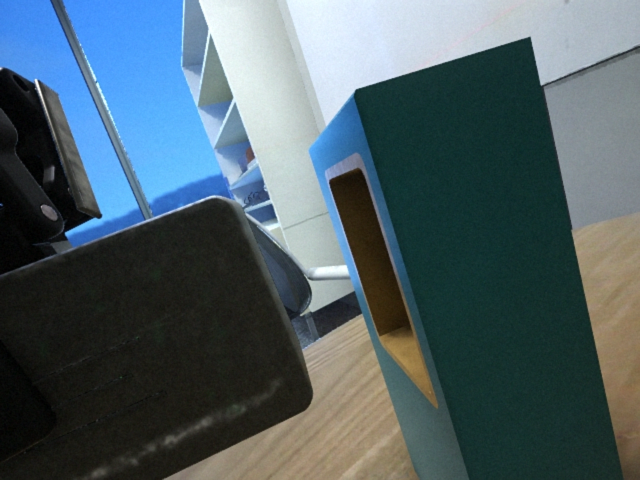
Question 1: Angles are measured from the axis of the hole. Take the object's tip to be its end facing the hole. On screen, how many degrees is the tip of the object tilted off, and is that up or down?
2°, up
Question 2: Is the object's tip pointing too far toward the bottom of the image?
No
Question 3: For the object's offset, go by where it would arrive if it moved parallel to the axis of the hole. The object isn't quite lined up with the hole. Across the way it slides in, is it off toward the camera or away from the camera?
toward
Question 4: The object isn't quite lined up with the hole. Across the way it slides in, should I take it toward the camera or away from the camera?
away
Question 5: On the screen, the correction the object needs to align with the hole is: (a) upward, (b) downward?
(b) downward
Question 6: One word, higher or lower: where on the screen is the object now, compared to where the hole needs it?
higher
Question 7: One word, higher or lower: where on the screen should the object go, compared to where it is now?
lower
